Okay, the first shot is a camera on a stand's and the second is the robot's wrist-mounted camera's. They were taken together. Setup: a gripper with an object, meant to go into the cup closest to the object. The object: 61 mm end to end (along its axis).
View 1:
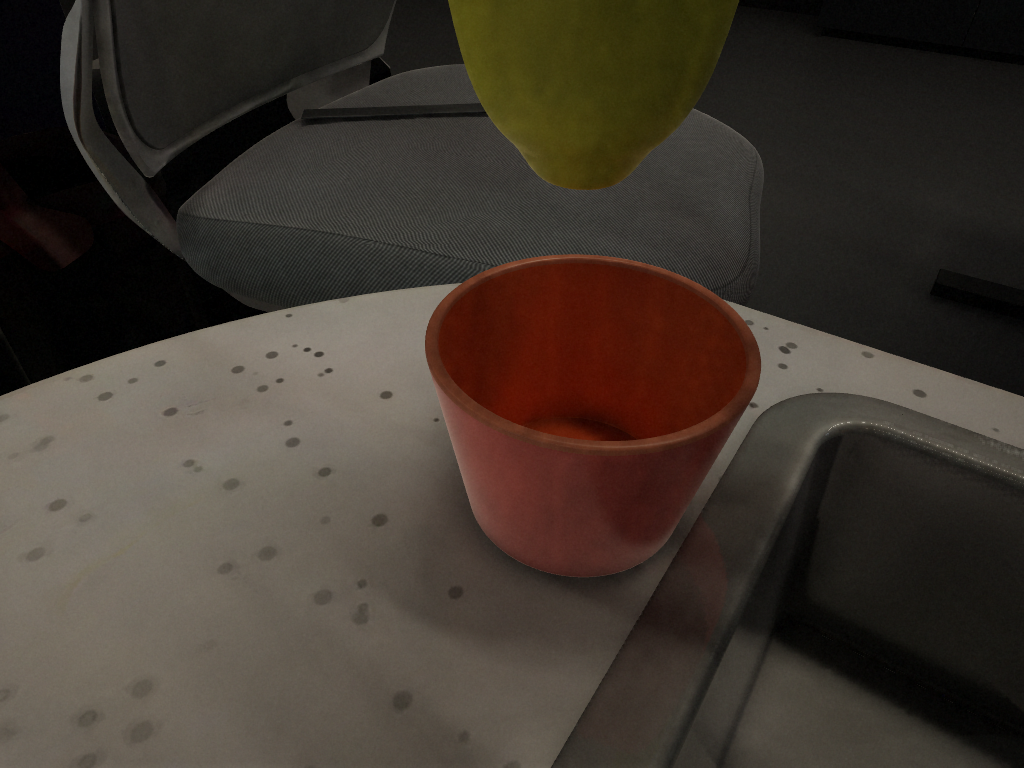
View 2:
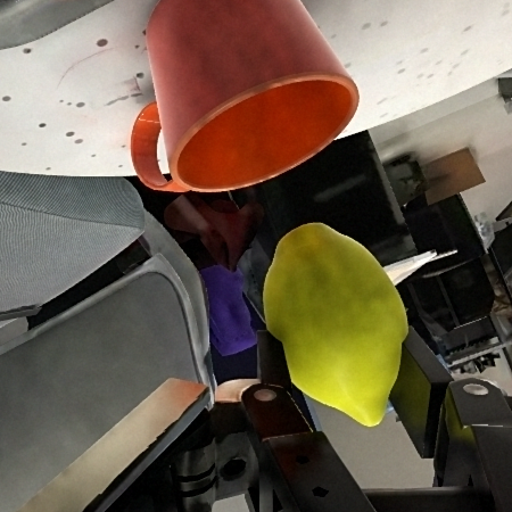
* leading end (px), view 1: (583, 183)
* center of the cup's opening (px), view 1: (590, 332)
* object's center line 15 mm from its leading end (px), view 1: (586, 76)
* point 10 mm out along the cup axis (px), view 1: (596, 282)
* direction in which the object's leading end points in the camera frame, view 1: [0.03, 0.80, 0.59]
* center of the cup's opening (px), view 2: (265, 142)
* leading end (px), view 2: (299, 227)
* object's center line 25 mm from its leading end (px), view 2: (329, 307)
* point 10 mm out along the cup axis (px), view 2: (277, 173)
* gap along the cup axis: 26.3 mm
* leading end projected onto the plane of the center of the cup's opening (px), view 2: (267, 147)
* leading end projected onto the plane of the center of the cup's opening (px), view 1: (570, 325)
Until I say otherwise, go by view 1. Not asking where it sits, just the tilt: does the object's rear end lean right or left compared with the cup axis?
left
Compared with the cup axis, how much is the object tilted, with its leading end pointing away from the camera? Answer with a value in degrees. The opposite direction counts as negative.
-3
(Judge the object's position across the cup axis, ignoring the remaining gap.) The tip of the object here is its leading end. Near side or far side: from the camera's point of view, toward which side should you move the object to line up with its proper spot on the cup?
Near side
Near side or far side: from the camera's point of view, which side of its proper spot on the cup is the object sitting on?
Far side
